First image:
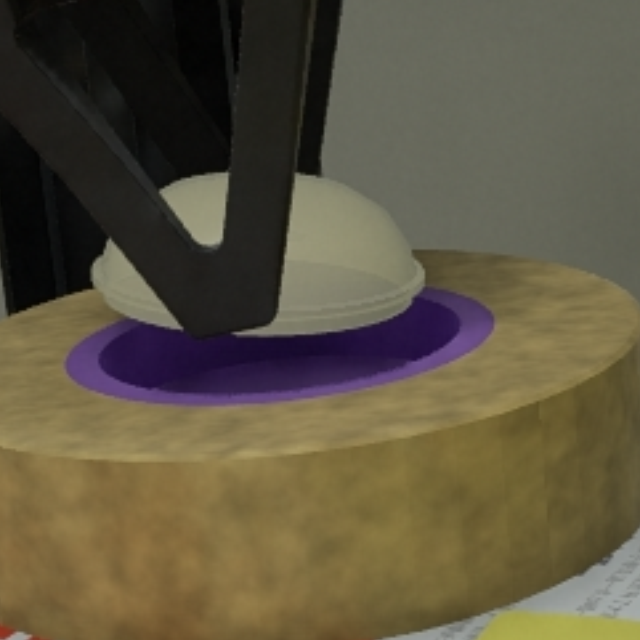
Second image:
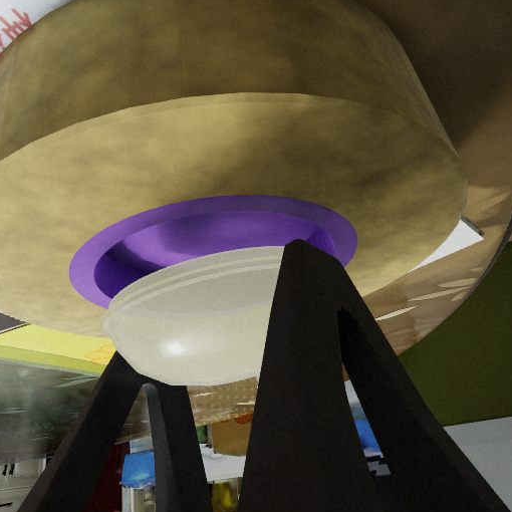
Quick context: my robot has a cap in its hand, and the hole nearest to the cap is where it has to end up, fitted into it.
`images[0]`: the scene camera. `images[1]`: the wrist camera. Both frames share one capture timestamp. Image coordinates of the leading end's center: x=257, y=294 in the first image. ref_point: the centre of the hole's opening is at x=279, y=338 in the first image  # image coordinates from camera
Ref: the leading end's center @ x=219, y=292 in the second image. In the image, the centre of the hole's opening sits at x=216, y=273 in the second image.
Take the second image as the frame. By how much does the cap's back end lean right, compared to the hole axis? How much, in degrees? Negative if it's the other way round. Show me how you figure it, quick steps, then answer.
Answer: Leading end at x=219, y=292
20 mm back along its center line: x=237, y=375
If it were straight, that would be at x=229, y=375
The difference has a component of 7.8 px right
At about 4.37 px/mm, that's 7.8 / 4.37 = 1.8 mm
Its back end leans asin(1.8 / 20) = 5° that way, so its leading end points left
=> 5
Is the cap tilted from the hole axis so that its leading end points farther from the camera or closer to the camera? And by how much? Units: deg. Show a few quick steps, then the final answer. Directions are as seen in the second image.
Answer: If it were straight, the cap would be seen about 70° from end-on
It's seen about 74° from end-on
Its back end leans 74 - 70 = 4° farther from the camera, so its leading end points closer to the camera
=> Closer, 4 degrees
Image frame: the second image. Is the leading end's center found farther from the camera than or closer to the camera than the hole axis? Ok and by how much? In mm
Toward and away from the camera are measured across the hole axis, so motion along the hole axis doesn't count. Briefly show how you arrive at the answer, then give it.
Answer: The second image: leading end at x=219, y=292, hole at x=216, y=273
The first image: leading end at x=257, y=294, hole at x=279, y=338
Let g be the gap along the axis, d the offset away from the second image's camera, and s the offset to the right in the second image
s ≈ 0.1 mm
In the second image it looks 4.9 mm out along the axis: 0.92 g + 0.39 d = 4.9
In the first image it looks 8.2 mm out along the axis: 0.96 g - 0.21 d + 0.16 s = 8.2
Solving: g = 7.4 mm, d = -5.0 mm
=> Closer, 5.0 mm
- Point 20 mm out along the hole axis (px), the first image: x=267, y=227
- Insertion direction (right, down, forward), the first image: [0.10, 0.96, 0.27]
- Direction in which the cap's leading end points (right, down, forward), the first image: [-0.01, 0.96, 0.28]
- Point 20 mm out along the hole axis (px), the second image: x=226, y=348
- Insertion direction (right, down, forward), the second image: [-0.12, -0.86, 0.50]
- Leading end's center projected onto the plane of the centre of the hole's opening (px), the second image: x=215, y=265
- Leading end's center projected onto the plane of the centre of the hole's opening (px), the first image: x=262, y=334
